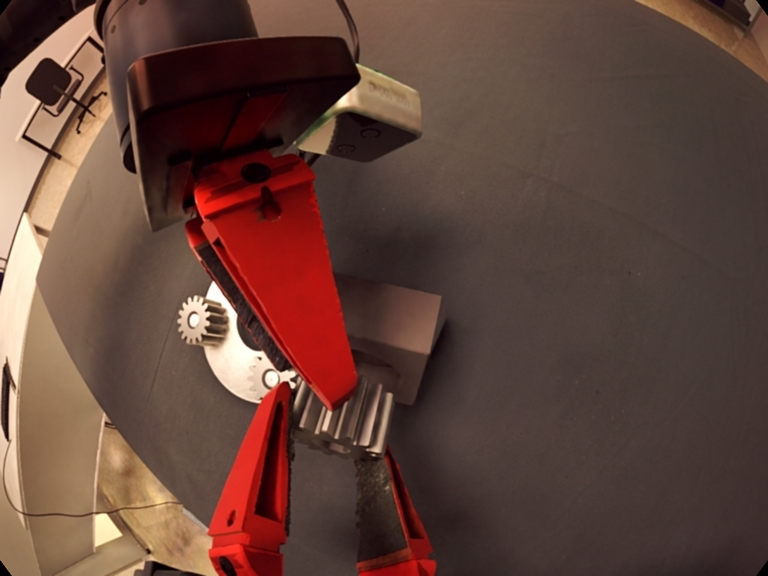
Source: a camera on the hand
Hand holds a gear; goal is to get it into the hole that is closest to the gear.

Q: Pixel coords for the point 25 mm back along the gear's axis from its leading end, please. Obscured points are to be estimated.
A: (331, 445)

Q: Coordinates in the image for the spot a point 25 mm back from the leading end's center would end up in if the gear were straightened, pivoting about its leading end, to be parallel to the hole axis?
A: (327, 445)

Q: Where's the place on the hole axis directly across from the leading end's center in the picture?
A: (347, 405)

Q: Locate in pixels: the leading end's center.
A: (346, 391)

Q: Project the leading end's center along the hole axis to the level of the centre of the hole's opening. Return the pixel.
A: (360, 353)

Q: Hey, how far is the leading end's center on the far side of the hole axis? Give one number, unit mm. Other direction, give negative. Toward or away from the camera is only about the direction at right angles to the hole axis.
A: -20.3

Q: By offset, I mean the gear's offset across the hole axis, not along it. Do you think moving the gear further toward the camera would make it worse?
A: Yes

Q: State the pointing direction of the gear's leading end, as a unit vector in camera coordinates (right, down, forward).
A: [0.19, -0.72, 0.66]

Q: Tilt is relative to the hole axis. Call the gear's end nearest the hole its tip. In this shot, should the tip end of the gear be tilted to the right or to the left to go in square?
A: It should be tilted to the right.

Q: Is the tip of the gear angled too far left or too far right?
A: Too far left

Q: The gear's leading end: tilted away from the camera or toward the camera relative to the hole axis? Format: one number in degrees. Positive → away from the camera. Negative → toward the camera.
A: 4

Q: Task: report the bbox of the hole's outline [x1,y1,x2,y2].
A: [318, 347, 402, 390]

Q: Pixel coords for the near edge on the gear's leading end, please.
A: (352, 371)

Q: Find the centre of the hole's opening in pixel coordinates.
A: (359, 370)
